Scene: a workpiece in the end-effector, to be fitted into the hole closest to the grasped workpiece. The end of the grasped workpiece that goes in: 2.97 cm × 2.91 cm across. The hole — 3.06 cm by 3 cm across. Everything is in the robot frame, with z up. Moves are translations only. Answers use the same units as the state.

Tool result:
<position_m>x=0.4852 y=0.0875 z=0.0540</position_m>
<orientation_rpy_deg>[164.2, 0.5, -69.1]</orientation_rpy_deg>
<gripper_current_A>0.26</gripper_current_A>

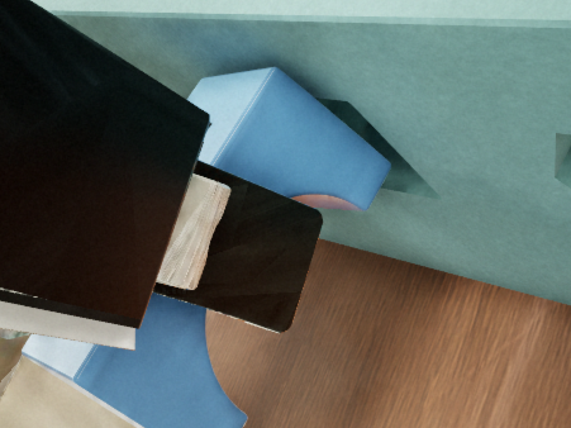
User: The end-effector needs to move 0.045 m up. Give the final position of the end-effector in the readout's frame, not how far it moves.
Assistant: x=0.4852 y=0.0875 z=0.0990
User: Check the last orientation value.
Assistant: [164.2, 0.5, -69.1]
